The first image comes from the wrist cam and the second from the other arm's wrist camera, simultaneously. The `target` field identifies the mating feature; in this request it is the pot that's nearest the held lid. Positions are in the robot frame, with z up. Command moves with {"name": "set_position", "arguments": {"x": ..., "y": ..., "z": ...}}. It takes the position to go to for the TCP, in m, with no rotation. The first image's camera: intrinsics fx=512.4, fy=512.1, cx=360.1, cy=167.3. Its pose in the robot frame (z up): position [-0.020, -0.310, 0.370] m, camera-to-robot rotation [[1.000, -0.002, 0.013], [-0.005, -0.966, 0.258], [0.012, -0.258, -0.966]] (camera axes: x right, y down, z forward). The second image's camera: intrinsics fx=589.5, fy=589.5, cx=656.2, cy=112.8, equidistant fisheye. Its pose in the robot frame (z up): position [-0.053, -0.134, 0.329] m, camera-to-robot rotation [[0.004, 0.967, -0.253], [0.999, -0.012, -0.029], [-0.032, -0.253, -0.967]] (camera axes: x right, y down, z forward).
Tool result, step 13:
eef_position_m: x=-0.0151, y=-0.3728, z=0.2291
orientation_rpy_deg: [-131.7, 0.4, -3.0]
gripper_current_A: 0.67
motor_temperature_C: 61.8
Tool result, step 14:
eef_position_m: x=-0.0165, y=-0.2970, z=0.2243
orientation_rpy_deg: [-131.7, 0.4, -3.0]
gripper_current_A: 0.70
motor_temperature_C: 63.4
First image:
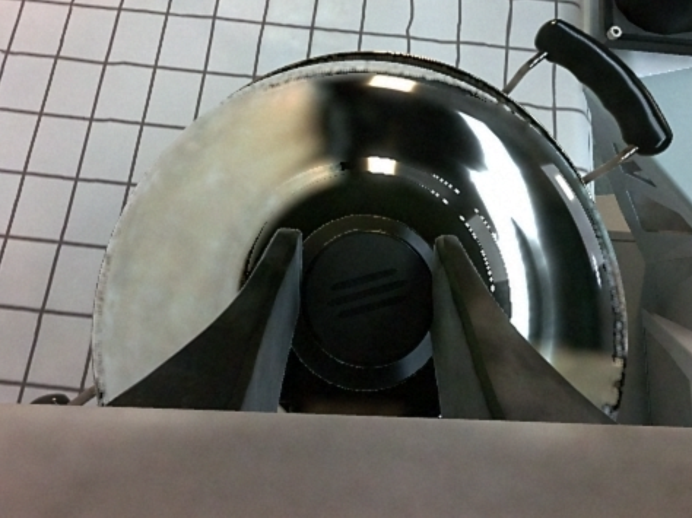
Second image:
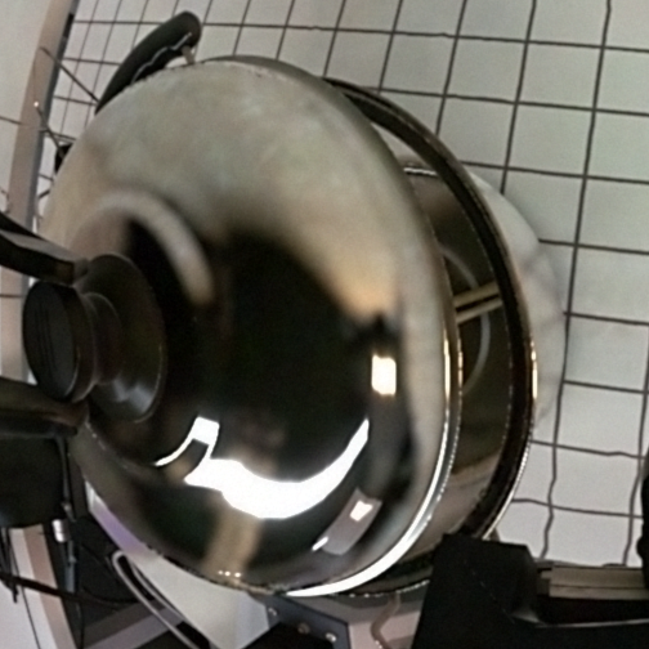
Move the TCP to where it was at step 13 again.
{"name": "set_position", "arguments": {"x": -0.0151, "y": -0.3728, "z": 0.2291}}
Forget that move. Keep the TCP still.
{"name": "set_position", "arguments": {"x": -0.0165, "y": -0.2970, "z": 0.2243}}
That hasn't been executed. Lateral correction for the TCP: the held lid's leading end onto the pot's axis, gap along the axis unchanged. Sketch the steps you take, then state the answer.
Now at x=-0.0165, y=-0.2970, z=0.2243
Move by x=0.0049, y=0.0137, z=0.0000
x: -0.0165 + 0.0049 = -0.0116
y: -0.2970 + 0.0137 = -0.2833
z: 0.2243 + 0.0000 = 0.2243
So: {"name": "set_position", "arguments": {"x": -0.0116, "y": -0.2833, "z": 0.2243}}
